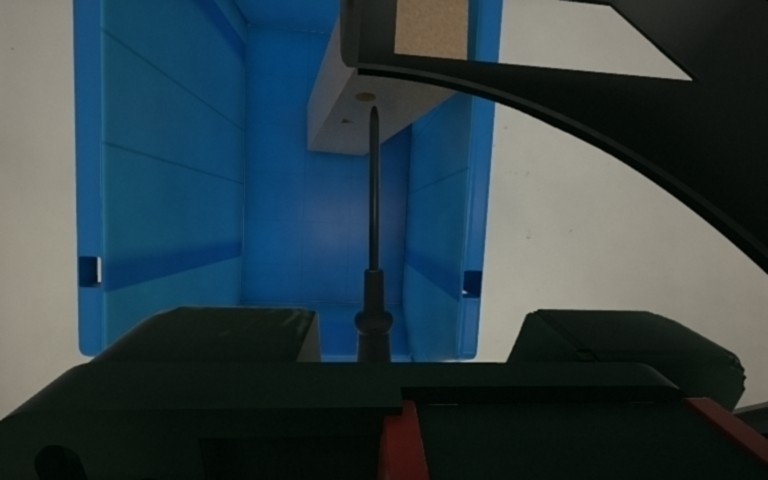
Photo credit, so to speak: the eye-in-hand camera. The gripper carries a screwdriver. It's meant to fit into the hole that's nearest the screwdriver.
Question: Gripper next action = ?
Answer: Move the screwdriver 3.4 mm left and 1.6 mm away from the camera. Then guide it straight in.

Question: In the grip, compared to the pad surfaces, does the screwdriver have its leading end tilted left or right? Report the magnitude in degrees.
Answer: 2° left

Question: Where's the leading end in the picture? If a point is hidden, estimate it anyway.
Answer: (374, 106)

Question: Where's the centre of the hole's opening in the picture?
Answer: (365, 97)

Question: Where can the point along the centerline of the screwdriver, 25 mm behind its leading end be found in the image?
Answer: (374, 171)

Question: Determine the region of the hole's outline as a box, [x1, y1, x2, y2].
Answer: [355, 92, 376, 101]

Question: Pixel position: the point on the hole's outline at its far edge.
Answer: (365, 101)

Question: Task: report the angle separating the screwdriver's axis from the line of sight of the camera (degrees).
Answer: 69

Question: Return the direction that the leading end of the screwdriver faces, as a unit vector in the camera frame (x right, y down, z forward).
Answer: [0.00, -1.00, -0.08]

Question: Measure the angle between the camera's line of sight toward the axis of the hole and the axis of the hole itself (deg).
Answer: 67

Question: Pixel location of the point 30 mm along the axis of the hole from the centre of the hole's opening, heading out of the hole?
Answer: (365, 174)

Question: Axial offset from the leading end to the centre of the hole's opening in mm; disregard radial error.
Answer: 3.9 mm

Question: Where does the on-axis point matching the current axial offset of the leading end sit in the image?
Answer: (365, 107)

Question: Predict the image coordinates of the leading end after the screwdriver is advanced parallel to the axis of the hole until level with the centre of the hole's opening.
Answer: (374, 95)

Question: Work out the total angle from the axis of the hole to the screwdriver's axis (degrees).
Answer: 1
